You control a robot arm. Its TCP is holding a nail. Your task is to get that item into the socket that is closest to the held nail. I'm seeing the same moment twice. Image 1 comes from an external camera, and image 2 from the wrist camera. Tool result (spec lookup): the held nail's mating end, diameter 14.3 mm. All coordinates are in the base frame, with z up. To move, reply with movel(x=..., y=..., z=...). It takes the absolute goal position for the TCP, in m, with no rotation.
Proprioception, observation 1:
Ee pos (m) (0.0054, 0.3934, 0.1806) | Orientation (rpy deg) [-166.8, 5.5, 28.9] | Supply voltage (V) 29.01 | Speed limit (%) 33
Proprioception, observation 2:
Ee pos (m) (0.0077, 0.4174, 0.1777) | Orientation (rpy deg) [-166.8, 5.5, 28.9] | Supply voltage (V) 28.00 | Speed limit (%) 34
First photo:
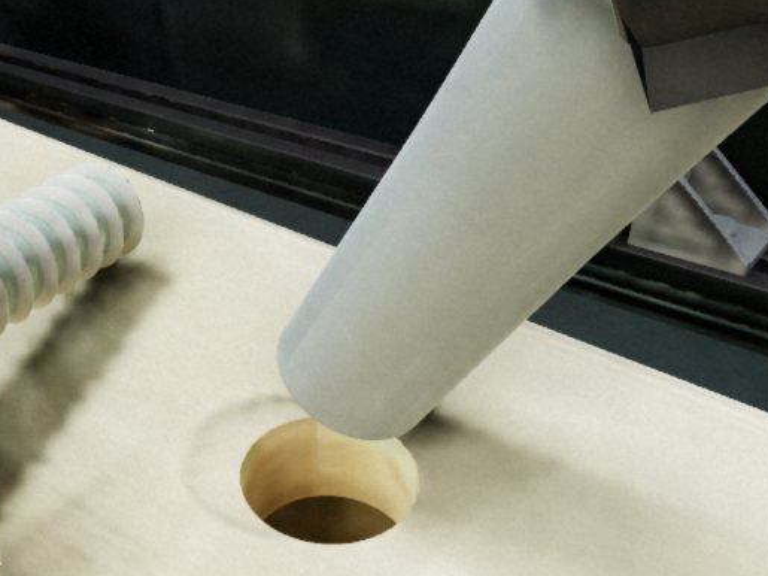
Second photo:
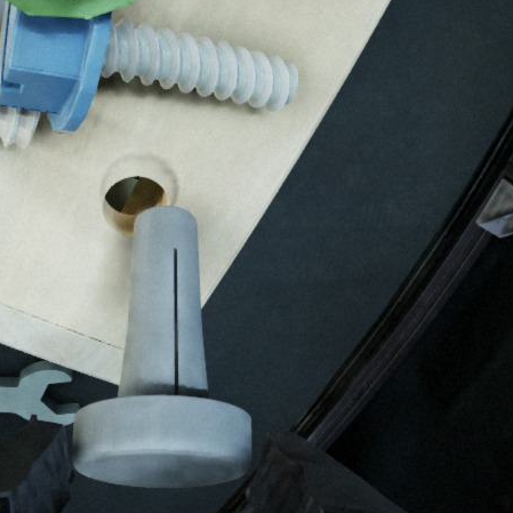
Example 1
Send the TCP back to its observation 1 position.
movel(x=0.0054, y=0.3934, z=0.1806)
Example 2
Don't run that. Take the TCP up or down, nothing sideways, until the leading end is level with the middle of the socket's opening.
movel(x=0.0077, y=0.4174, z=0.1707)
